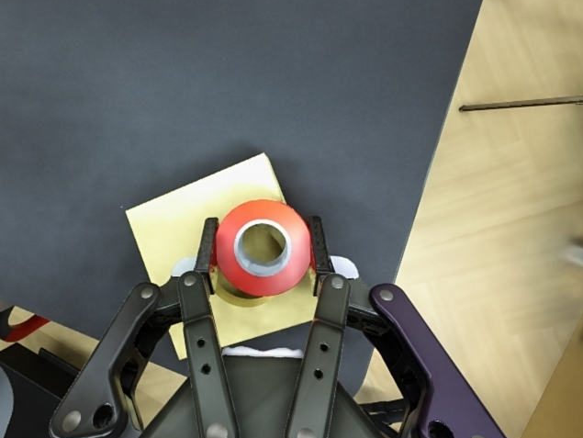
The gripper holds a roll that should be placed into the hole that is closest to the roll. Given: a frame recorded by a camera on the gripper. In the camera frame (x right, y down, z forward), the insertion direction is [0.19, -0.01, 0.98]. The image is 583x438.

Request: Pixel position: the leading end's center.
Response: [264, 240]
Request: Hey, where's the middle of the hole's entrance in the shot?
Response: [243, 265]
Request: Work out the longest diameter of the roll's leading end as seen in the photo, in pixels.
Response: 86 px
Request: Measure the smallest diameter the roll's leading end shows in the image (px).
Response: 83 px
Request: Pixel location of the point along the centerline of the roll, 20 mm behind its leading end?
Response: [262, 246]
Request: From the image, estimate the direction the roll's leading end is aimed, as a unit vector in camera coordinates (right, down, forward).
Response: [0.13, -0.01, 0.99]
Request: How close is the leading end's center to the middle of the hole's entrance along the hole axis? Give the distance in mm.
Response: 3 mm
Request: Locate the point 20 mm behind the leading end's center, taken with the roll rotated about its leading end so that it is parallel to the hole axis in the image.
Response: [260, 246]
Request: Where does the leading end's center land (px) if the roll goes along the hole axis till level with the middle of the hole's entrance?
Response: [264, 239]
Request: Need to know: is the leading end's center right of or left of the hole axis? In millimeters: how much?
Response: right, 13 mm
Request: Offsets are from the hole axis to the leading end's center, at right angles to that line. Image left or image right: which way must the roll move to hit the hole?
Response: Image left
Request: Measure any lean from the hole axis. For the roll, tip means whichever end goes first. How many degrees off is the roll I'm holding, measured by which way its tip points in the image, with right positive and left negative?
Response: -4°
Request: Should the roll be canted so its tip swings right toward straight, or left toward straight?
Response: Right
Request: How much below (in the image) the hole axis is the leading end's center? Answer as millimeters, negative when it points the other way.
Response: -17
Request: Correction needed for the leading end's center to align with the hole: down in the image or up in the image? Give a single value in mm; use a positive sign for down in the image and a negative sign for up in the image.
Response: 17
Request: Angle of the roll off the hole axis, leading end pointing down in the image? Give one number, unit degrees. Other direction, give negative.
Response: 0
